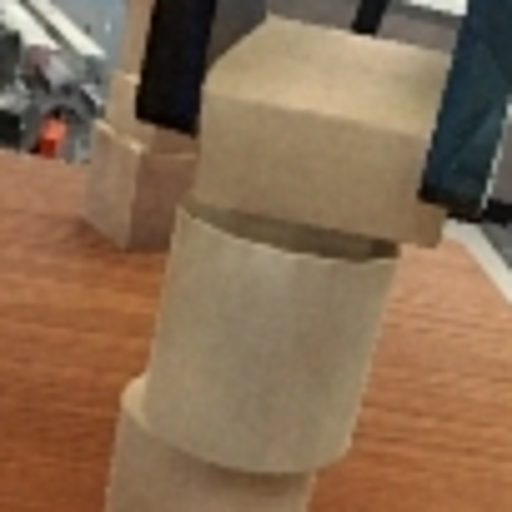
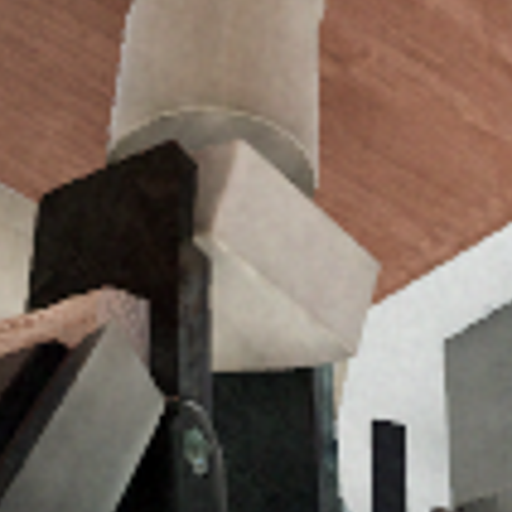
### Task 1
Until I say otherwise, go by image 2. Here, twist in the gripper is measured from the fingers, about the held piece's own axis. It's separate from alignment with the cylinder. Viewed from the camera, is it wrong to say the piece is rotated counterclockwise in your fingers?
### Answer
No
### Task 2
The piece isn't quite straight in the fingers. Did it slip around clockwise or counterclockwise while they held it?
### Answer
It slipped around counterclockwise, 10 degrees.
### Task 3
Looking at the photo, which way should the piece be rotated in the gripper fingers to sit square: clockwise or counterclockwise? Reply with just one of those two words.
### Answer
clockwise
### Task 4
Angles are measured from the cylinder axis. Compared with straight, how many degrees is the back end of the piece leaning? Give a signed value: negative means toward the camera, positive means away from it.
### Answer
+7°
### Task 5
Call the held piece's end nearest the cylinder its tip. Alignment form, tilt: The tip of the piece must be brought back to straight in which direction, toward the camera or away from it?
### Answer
The tip must be brought back 7° away from the camera.
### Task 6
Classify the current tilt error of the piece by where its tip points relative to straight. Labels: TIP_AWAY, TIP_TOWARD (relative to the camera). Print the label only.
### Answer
TIP_TOWARD
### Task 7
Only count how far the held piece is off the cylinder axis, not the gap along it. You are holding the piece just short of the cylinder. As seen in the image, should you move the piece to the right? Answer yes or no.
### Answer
No
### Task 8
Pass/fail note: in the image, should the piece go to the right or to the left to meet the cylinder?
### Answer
To the left
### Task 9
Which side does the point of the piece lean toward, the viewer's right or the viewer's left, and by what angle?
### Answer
The viewer's right, 12°
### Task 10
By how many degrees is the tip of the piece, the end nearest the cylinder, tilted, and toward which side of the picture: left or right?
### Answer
12° to the right
